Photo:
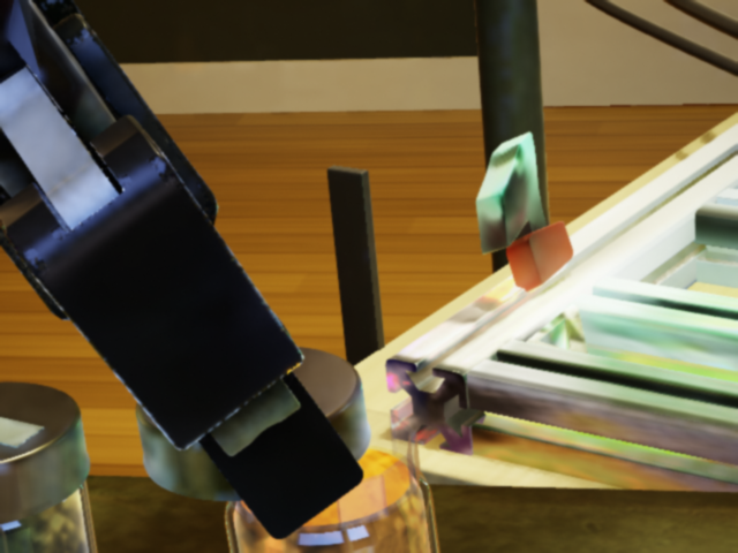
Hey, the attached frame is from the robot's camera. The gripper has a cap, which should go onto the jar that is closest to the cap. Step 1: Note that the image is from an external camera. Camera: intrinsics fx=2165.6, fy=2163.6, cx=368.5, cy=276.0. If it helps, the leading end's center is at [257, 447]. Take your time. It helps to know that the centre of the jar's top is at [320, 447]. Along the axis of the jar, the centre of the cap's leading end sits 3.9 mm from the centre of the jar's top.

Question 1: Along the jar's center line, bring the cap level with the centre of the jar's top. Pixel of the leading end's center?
[259, 464]
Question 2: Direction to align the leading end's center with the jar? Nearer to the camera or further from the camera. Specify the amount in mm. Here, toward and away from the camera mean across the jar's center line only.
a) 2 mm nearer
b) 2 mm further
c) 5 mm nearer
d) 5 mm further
d
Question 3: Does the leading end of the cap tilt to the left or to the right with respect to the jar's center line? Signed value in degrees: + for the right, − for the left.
1
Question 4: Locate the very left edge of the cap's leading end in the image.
[143, 461]
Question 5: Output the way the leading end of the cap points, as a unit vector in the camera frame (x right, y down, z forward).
[0.09, 0.92, 0.38]
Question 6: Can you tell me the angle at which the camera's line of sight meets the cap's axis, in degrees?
64°
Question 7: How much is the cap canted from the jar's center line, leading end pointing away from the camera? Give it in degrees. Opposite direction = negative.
1
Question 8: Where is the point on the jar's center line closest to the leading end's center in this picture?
[318, 429]
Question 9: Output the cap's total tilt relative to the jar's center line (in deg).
1°
